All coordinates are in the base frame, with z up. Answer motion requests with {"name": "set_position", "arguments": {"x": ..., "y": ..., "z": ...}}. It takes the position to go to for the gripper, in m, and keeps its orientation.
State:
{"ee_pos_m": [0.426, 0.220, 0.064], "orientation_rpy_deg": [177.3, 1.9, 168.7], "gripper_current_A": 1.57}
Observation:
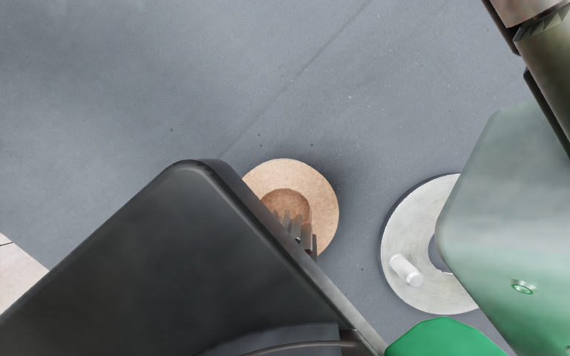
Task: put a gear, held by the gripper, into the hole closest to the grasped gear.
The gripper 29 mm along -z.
{"name": "set_position", "arguments": {"x": 0.426, "y": 0.220, "z": 0.035}}
